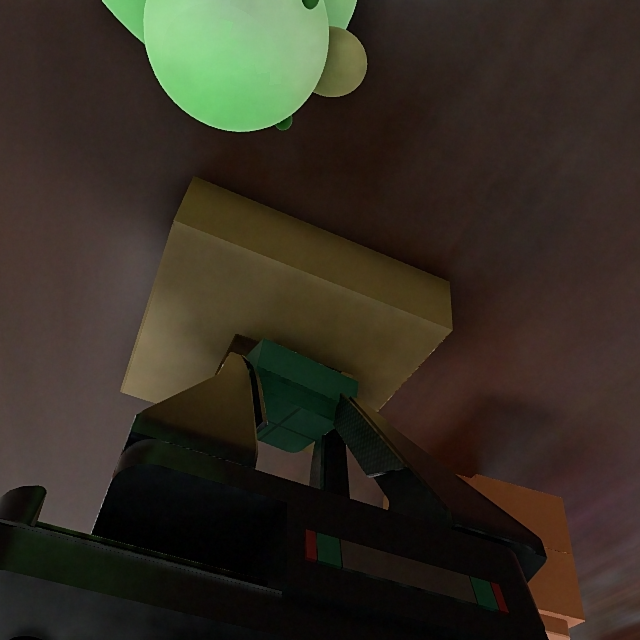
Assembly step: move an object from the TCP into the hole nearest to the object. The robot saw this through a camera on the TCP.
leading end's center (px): (286, 383)
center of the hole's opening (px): (274, 388)
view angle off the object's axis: 58°
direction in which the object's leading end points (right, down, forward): [0.13, -0.77, 0.63]
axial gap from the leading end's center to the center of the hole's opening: 2 mm
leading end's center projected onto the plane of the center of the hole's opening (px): (287, 378)
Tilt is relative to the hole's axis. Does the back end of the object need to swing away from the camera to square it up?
No
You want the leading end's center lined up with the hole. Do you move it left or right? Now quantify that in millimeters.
left, 3 mm
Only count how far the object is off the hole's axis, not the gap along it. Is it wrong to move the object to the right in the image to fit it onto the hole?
Yes
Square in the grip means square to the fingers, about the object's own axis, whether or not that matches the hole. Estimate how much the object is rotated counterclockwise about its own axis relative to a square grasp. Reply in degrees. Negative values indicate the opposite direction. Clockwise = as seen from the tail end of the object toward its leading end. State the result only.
-8
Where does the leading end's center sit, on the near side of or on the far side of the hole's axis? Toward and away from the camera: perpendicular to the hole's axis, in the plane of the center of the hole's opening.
near side
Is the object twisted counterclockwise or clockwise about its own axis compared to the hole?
clockwise
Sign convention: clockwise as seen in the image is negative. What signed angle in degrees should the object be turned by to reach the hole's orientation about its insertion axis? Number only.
9
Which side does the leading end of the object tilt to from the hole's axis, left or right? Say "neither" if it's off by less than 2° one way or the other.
neither
